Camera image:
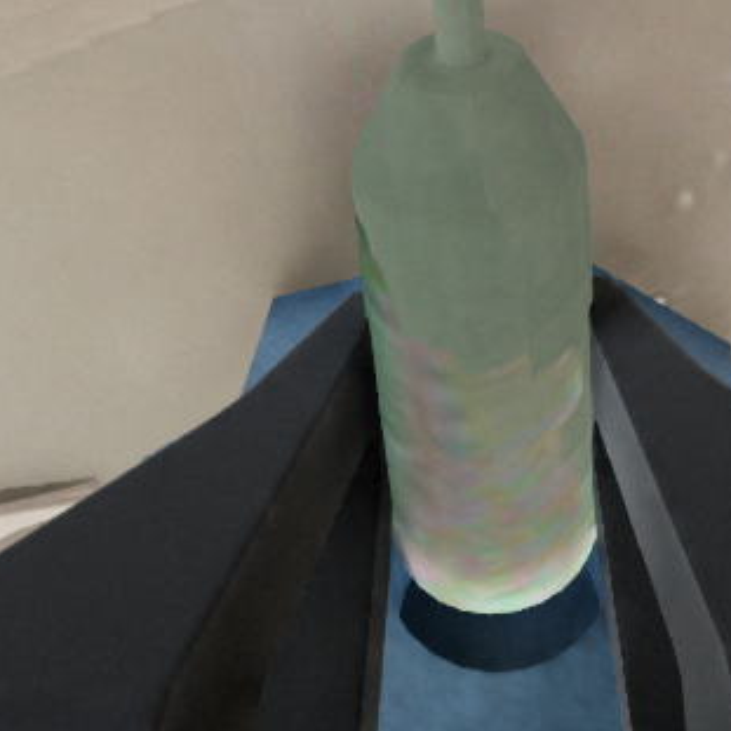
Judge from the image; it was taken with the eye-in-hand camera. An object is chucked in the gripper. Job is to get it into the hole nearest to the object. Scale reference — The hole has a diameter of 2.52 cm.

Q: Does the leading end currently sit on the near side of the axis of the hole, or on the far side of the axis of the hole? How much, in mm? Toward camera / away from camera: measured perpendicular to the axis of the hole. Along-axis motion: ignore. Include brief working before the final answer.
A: Leading end at [497, 534], hole at [500, 551]
Gap along the axis ≈ 6.1 mm
Pushed straight in, it lands at [497, 552]
Its miss has a component of 1.4 px to the near side
Scale that way ≈ 9.15 px/mm
Offset = 1.4 / 9.15 = 0.2 mm
Answer: 0.2 mm to the near side
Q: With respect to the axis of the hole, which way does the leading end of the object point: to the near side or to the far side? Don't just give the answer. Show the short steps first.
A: If it were straight, the object would be seen about 18° from end-on
It's seen about 39° from end-on
Its tail end leans 39 - 18 = 21° to the far side, so its leading end points to the near side
Answer: near side
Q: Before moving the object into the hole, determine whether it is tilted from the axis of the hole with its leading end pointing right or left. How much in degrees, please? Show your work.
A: Leading end at [497, 534]
50 mm back along its center line: [468, 151]
If it were straight, that would be at [496, 319]
The difference has a component of 28.2 px left
At about 12.52 px/mm, that's 28.2 / 12.52 = 2.3 mm
Its tail end leans asin(2.3 / 50) = 3° that way, so its leading end points right
Answer: 3° right
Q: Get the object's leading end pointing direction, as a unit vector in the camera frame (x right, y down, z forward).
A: [0.00, 0.81, 0.58]
